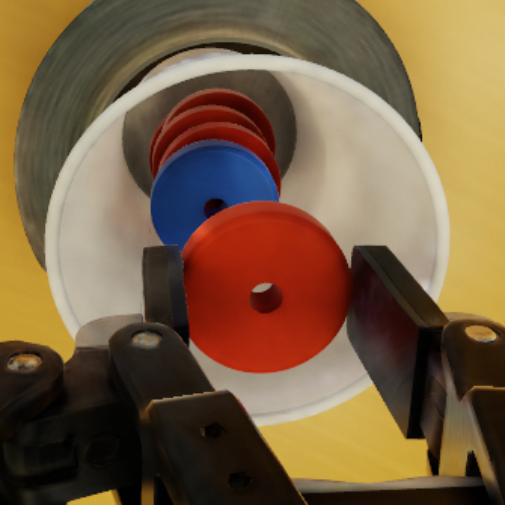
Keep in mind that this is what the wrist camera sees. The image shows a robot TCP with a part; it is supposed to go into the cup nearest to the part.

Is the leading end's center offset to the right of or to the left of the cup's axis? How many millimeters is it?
Right, 0.5 mm
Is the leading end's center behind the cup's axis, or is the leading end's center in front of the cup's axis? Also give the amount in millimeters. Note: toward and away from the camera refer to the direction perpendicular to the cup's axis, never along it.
Behind, 4.6 mm
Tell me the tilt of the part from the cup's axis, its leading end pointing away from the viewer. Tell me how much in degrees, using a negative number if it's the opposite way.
-1
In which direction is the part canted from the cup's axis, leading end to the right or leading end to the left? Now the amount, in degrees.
Left, 1°
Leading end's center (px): (258,277)
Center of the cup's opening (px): (248,255)
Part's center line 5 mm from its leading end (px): (262,287)
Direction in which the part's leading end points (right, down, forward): [-0.04, -0.26, 0.96]
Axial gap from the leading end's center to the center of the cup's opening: 2.5 mm
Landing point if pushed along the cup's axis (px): (256,272)
